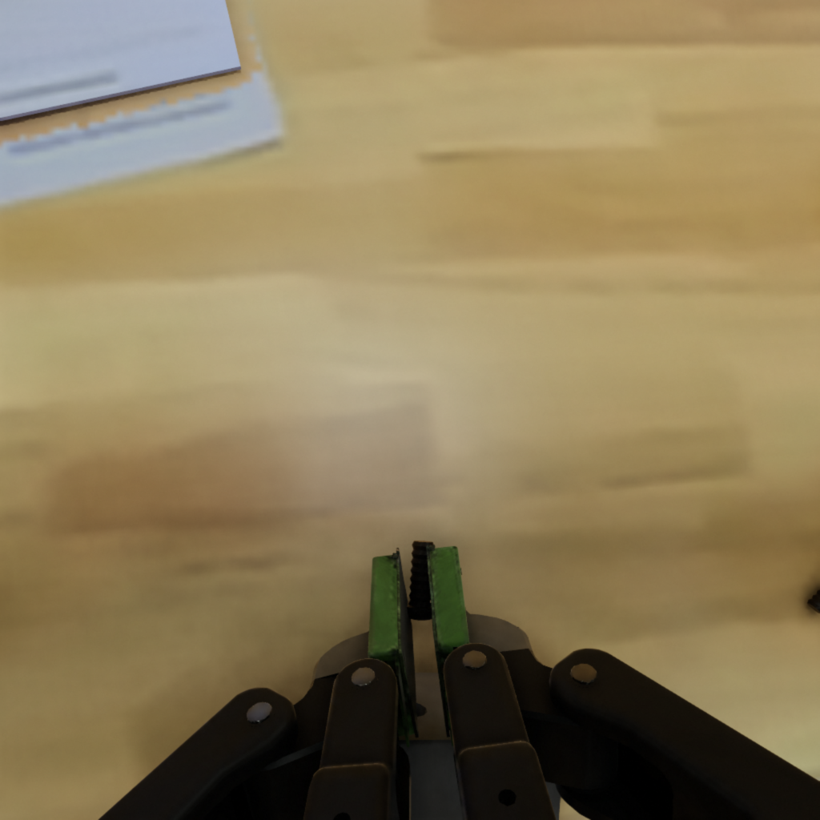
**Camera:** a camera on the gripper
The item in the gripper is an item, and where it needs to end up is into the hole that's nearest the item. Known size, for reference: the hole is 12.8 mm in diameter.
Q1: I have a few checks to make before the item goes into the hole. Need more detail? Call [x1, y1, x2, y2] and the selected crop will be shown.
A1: [260, 450, 560, 750]
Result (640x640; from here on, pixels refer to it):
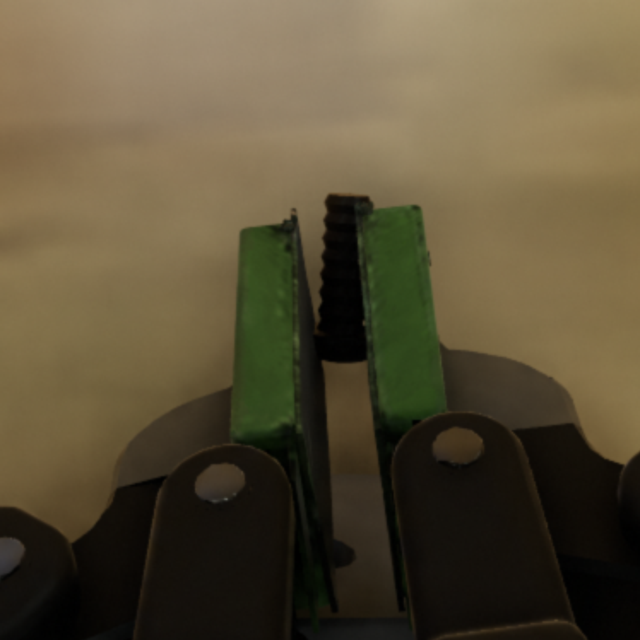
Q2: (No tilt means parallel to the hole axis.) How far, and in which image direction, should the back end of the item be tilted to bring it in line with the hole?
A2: 3° to the right
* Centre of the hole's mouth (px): [302, 549]
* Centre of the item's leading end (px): [339, 359]
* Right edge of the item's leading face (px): [379, 362]
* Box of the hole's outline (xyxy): [249, 530, 355, 569]
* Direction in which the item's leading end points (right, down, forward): [-0.06, 0.99, -0.14]
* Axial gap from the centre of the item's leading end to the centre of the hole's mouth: 21.8 mm
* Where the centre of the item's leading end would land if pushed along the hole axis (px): [319, 551]
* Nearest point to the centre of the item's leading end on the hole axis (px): [323, 358]
